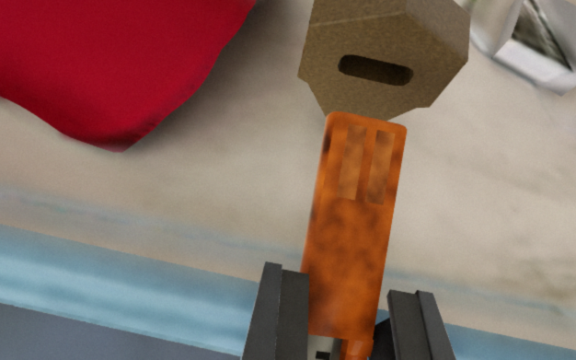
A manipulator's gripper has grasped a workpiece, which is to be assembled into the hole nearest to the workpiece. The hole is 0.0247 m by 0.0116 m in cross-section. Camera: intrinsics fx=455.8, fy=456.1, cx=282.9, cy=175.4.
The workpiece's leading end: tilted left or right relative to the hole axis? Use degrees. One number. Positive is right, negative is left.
+1

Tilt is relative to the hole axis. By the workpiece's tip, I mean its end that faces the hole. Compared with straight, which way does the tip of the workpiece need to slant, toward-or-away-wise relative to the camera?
Away from the camera

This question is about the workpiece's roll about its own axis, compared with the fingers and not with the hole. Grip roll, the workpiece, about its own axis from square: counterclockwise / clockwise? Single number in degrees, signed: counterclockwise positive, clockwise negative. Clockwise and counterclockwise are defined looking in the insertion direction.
-6

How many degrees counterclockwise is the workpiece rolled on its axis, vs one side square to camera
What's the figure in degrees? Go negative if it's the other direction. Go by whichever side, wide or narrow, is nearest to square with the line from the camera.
-19

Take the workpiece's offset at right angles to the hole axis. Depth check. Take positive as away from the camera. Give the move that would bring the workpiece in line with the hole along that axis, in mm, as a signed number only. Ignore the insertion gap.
+8.8

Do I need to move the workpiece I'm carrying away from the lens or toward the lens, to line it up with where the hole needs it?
I need to move it away from the lens.

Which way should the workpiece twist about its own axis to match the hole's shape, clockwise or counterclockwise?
Counterclockwise

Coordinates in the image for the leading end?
(367, 120)

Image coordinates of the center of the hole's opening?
(375, 70)

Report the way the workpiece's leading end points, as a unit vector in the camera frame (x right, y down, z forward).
[0.18, -0.98, 0.06]

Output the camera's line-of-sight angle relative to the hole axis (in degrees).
55°

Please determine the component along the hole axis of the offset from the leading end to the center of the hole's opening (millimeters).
23.9 mm

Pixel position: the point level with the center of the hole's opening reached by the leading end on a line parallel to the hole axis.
(376, 54)

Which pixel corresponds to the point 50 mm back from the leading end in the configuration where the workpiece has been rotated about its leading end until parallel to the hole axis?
(342, 291)
